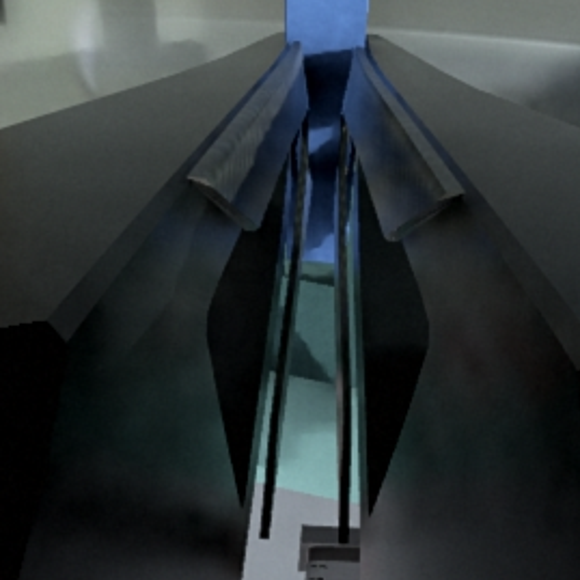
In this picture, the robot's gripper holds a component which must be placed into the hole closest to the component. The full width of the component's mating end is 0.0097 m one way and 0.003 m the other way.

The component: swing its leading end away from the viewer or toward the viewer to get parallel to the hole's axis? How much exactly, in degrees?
toward, 0.9°
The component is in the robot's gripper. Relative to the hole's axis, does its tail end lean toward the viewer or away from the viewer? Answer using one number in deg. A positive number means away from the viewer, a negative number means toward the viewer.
-0.9
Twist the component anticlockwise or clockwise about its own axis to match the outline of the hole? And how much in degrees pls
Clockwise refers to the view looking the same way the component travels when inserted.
clockwise, 10.5°
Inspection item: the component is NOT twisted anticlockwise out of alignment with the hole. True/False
False
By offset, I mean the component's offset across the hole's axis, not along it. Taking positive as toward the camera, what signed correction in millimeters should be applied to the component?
-2.3 mm
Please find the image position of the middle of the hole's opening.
(312, 274)
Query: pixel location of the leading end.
(316, 255)
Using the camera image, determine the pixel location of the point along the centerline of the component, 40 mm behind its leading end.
(327, 32)
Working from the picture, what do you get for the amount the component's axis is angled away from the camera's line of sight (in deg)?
42.3°
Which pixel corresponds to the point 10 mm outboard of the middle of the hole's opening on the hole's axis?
(315, 233)
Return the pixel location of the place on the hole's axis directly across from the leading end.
(314, 245)
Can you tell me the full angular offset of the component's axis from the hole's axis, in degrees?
1.1°
